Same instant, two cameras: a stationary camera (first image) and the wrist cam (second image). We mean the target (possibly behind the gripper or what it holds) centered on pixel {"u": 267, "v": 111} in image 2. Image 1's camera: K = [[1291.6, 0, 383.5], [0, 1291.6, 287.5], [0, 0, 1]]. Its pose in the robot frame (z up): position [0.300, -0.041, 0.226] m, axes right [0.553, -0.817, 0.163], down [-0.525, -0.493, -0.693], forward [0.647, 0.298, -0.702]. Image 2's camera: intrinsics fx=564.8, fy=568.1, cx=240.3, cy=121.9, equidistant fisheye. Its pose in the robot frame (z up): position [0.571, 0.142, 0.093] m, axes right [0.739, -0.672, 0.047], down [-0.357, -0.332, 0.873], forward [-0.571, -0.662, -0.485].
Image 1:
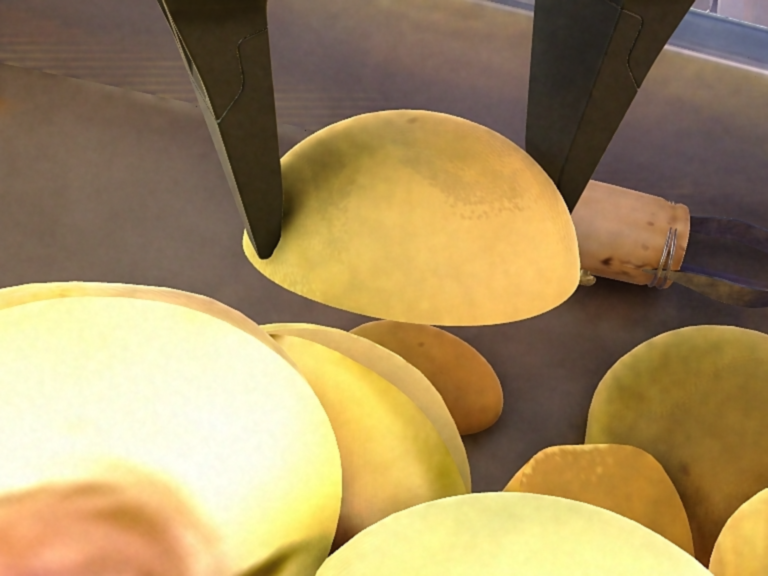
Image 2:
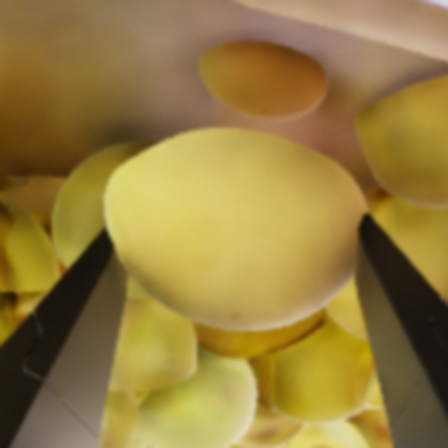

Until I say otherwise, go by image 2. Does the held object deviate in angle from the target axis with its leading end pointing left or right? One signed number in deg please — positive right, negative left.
0

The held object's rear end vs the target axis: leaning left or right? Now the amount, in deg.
0°

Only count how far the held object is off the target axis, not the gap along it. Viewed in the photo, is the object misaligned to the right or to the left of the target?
Left

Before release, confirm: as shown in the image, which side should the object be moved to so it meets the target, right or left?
Right

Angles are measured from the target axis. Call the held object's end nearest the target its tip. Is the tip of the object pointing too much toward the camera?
No
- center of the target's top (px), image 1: [425, 347]
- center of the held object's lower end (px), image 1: [410, 255]
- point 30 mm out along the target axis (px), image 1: [451, 252]
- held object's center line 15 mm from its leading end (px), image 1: [416, 189]
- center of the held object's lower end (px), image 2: [239, 217]
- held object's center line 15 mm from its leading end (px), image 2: [240, 266]
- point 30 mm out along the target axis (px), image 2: [275, 212]
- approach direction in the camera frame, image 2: [-0.05, -0.87, 0.49]
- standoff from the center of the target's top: 31 mm
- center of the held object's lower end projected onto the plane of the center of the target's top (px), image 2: [234, 114]
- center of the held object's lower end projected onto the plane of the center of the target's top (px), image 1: [386, 352]

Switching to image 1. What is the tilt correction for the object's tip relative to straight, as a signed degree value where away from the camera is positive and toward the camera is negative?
+16°

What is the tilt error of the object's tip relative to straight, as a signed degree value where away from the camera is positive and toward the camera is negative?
-16°
